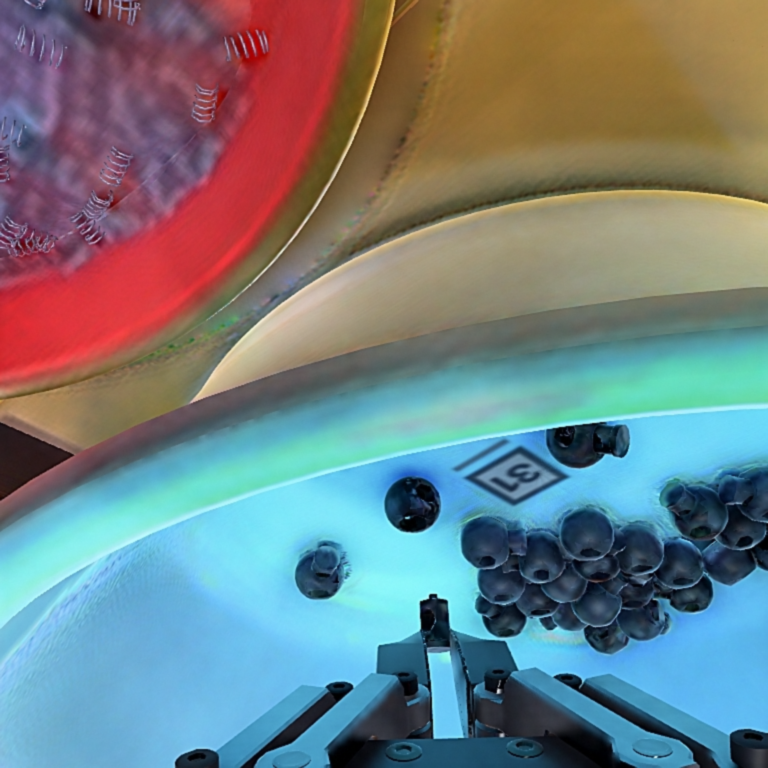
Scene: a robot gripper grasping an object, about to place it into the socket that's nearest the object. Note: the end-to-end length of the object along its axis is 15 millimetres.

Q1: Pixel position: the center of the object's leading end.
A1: (433, 594)
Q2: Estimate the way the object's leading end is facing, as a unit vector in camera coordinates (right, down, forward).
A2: [-0.03, -0.87, 0.49]
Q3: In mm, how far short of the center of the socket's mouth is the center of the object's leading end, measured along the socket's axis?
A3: 25.9 mm
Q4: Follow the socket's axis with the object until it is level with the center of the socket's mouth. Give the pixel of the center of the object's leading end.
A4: (427, 516)
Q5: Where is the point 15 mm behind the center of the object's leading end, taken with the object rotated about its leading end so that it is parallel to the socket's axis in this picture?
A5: (436, 645)
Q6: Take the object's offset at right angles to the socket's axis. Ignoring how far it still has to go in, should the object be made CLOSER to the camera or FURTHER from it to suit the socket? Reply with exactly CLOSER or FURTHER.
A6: FURTHER
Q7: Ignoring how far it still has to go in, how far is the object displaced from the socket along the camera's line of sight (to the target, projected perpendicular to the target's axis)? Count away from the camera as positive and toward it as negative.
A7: -3.7 mm
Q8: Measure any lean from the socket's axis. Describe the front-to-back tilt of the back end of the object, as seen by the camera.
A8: Leaning away from the camera
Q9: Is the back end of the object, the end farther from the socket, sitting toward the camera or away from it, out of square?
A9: Away from it
